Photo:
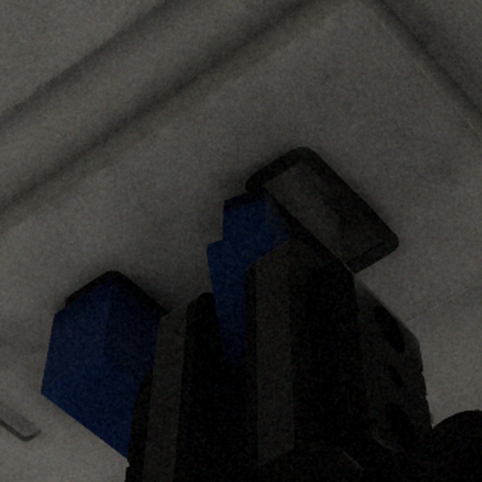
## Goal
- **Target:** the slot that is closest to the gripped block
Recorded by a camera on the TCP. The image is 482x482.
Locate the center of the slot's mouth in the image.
[323, 214]
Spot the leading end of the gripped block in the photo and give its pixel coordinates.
[270, 237]
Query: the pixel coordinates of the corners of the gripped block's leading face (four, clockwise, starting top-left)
[223, 201], [265, 185], [315, 272], [275, 286]
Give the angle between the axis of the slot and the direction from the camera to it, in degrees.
40 degrees
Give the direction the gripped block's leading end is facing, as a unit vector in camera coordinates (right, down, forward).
[-0.03, -0.59, 0.80]
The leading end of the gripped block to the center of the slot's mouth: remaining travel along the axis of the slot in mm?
0 mm
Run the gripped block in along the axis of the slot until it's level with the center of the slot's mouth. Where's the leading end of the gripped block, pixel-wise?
[270, 236]
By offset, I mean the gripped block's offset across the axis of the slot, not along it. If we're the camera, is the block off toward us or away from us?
away from us
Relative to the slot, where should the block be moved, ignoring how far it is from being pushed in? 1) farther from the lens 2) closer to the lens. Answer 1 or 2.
2
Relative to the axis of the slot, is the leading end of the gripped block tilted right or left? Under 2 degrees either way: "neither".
neither
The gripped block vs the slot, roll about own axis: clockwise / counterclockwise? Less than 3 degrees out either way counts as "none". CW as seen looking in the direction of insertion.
Clockwise
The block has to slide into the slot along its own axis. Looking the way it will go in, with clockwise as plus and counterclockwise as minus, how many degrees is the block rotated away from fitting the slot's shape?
+14°
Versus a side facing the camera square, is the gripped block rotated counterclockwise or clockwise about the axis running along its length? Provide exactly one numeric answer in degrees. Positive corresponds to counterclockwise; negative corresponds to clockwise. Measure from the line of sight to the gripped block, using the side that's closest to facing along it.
24
